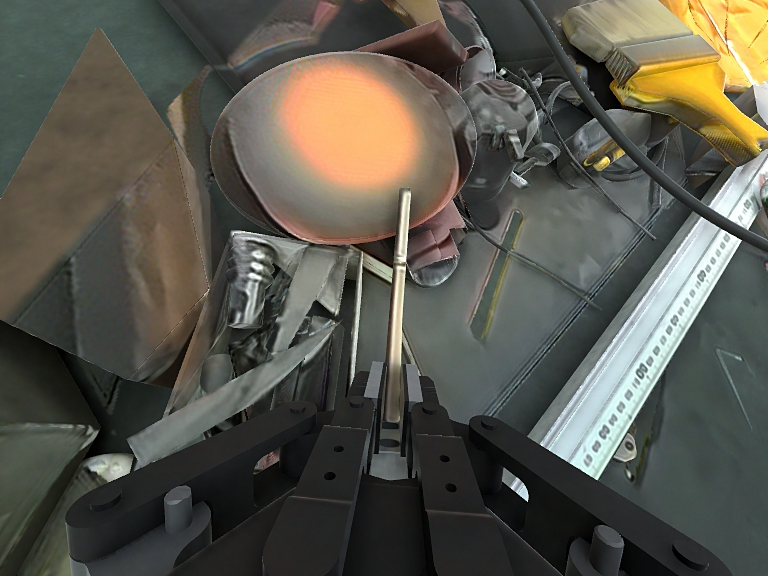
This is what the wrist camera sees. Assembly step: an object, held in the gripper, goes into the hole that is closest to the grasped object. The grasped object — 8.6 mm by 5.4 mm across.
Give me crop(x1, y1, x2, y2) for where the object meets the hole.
crop(340, 330, 450, 440)
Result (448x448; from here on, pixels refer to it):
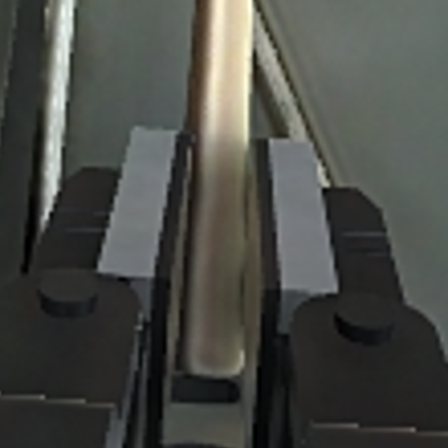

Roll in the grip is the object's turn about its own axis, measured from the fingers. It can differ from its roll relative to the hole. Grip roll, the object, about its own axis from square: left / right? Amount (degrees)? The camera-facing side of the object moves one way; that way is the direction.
Left, 7 degrees

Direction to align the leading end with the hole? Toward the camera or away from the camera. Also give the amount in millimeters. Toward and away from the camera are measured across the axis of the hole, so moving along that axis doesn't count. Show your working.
Leading end at [203, 372], hole at [187, 390]
Gap along the axis ≈ 2.7 mm
Pushed straight in, it lands at [202, 396]
Its miss has a component of 5.1 px toward the camera
Scale that way ≈ 2.84 px/mm
Offset = 5.1 / 2.84 = 1.8 mm
Final answer: Away, 1.8 mm

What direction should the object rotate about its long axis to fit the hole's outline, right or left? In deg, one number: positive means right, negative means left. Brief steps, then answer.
Across its leading end, its midline runs from [166, 367] to [241, 376]
Matched to the hole, that would run from [165, 369] to [241, 374]
So it's rolled about 12° left
Final answer: 12

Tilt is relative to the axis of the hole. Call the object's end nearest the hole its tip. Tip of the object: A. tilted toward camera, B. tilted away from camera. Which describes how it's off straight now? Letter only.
A

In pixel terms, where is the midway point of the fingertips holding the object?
[216, 242]

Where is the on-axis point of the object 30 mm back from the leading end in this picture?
[221, 101]

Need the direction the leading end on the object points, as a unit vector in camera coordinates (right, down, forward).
[-0.07, 0.98, -0.17]

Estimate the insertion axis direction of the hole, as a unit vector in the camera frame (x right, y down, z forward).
[-0.07, 0.99, -0.10]

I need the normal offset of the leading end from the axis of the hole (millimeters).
2.4 mm
